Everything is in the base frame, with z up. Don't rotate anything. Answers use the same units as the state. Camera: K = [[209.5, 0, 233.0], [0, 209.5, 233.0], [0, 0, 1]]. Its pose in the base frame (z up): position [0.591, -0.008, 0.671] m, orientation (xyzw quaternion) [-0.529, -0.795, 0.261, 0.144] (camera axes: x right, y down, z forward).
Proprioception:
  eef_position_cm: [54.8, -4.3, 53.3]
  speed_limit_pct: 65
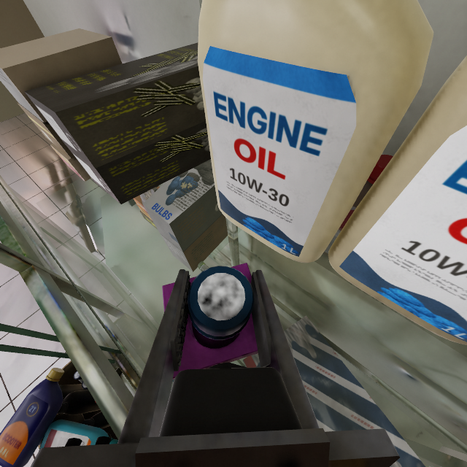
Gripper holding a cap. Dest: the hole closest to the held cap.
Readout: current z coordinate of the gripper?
53.3
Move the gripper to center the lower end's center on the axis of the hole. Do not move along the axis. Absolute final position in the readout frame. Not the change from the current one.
[55.1, -4.7, 53.3]
